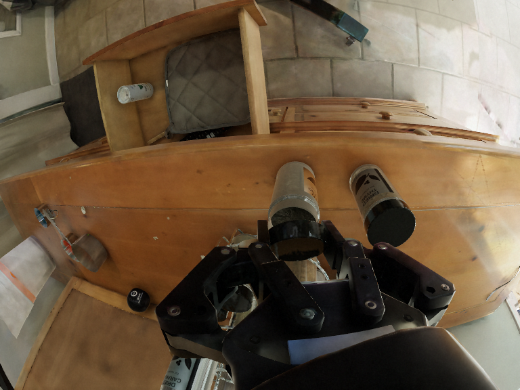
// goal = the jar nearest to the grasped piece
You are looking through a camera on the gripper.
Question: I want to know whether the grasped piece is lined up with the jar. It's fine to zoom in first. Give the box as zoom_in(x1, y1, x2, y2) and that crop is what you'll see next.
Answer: zoom_in(230, 160, 350, 280)
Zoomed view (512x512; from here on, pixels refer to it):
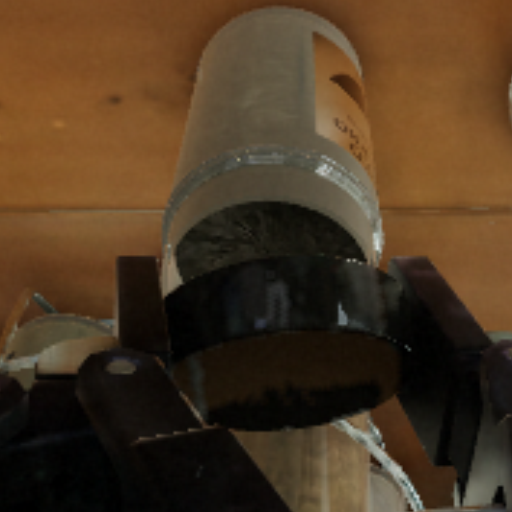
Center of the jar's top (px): (268, 286)
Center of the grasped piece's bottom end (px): (279, 319)
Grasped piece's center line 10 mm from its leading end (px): (284, 372)
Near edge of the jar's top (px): (272, 194)
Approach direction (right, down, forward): [0.16, -0.50, 0.85]
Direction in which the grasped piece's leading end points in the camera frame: [0.00, -0.80, 0.61]
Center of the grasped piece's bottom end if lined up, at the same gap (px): (265, 330)
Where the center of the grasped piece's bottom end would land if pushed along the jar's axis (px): (281, 276)

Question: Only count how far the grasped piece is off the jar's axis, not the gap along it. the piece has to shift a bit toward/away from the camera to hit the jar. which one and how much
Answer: away, 2.6 mm

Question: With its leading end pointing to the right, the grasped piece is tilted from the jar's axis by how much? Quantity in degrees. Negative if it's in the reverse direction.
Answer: -8

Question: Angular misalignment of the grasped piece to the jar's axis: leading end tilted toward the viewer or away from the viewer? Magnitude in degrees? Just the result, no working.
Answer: 23° toward

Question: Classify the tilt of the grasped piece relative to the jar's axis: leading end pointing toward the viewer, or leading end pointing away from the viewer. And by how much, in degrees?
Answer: 23° toward
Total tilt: 24°
